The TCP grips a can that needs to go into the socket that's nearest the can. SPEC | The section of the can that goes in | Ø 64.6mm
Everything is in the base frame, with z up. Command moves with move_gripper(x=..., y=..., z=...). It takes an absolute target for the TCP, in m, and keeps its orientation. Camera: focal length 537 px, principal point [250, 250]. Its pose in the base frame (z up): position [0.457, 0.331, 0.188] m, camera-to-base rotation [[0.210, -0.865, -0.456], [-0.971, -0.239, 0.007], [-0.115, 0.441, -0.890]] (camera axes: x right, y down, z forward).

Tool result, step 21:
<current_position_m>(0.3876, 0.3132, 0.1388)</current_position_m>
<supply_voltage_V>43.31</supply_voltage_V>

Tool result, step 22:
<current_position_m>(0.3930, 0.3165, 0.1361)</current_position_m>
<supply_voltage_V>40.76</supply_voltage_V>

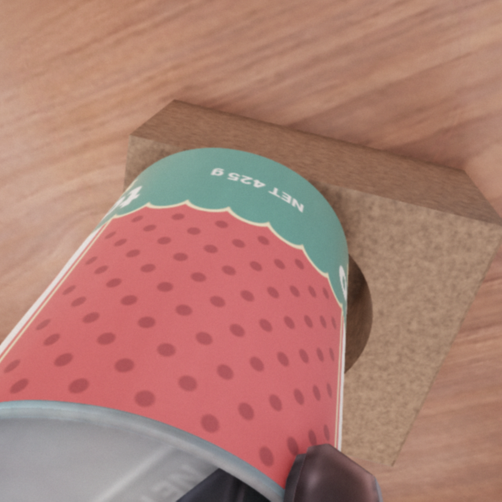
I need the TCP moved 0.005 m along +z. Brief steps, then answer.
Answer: Now at (0.3930, 0.3165, 0.1361)
Move by (0.0000, 0.0000, 0.0050)
x: 0.3930 + 0.0000 = 0.3930
y: 0.3165 + 0.0000 = 0.3165
z: 0.1361 + 0.0050 = 0.1411
Final answer: move_gripper(x=0.3930, y=0.3165, z=0.1411)
